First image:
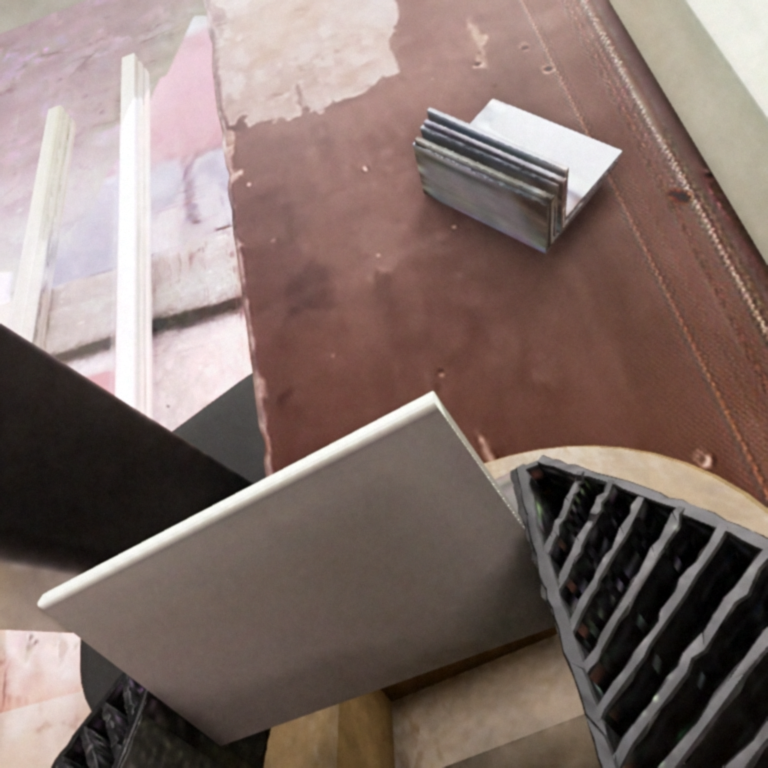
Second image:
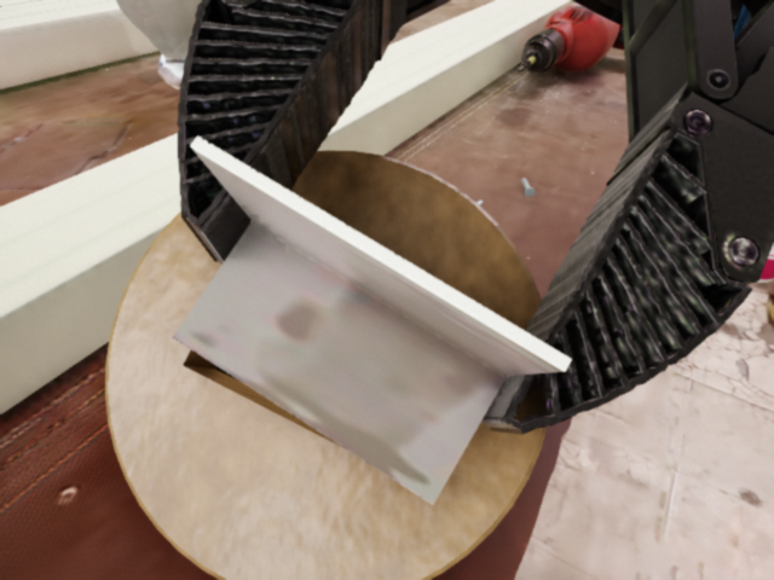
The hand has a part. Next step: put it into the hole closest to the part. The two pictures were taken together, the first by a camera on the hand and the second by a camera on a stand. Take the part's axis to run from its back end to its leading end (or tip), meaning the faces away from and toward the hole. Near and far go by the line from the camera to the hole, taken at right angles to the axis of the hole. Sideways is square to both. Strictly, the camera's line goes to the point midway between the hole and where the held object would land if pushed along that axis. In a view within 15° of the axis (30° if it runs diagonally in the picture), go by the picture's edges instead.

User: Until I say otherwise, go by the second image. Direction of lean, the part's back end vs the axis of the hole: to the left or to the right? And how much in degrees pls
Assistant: 3° right
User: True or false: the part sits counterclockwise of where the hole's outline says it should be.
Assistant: False.
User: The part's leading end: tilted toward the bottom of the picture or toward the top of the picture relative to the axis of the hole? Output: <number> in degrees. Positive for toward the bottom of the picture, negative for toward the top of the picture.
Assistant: -1
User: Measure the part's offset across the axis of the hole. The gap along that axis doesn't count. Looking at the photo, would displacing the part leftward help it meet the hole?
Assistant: Yes
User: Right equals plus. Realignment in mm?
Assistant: -7.6 mm
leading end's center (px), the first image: (387, 601)
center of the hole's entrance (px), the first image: (486, 654)
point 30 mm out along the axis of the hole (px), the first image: (402, 539)
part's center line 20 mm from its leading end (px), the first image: (311, 517)
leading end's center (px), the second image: (342, 352)
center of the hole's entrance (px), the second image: (323, 360)
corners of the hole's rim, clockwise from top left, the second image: (245, 249), (469, 355), (411, 482), (182, 365)
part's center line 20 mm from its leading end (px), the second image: (330, 345)
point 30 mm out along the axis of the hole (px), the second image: (294, 350)
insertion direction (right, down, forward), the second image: [0.06, 0.19, 0.98]
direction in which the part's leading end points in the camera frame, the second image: [0.00, 0.17, 0.98]
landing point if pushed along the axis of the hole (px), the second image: (355, 360)
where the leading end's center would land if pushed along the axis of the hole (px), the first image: (453, 685)
